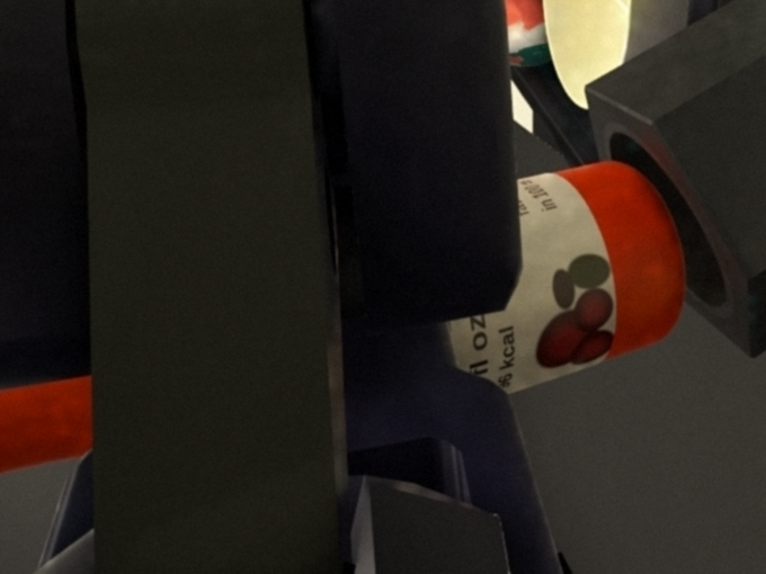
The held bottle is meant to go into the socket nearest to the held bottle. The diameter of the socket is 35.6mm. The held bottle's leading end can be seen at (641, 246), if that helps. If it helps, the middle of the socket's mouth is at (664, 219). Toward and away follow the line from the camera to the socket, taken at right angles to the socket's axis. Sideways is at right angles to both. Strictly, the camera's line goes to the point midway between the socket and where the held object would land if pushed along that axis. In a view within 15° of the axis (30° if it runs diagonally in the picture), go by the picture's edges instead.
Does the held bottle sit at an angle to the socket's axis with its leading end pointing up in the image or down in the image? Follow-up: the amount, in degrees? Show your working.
Leading end at (641, 246)
50 mm back along its center line: (362, 323)
If it were straight, that would be at (386, 408)
The difference has a component of 81.9 px up in the image
At about 6.5 px/mm, that's 81.9 / 6.5 = 12.6 mm
Its back end leans asin(12.6 / 50) = 15° that way, so its leading end points down in the image
Answer: 15° down

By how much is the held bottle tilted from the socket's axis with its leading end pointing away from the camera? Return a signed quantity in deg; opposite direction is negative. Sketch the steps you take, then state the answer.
If it were straight, the held bottle would be seen about 78° from end-on
It's seen about 61° from end-on
Its back end leans 78 - 61 = 17° closer to the camera, so its leading end points farther from the camera
Answer: 17

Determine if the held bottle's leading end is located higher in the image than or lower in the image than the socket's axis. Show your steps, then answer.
Leading end at (641, 246), socket at (664, 219)
Gap along the axis ≈ 6.2 mm
Pushed straight in, it lands at (670, 228)
Its miss has a component of 10.6 px down in the image
Scale that way ≈ 5.76 px/mm
Offset = 10.6 / 5.76 = 1.8 mm
Answer: Lower

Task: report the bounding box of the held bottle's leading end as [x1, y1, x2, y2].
[597, 162, 691, 333]

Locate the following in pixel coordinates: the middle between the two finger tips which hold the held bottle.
(324, 321)

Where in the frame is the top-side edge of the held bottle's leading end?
(612, 165)

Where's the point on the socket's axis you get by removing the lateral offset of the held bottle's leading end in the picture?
(635, 237)
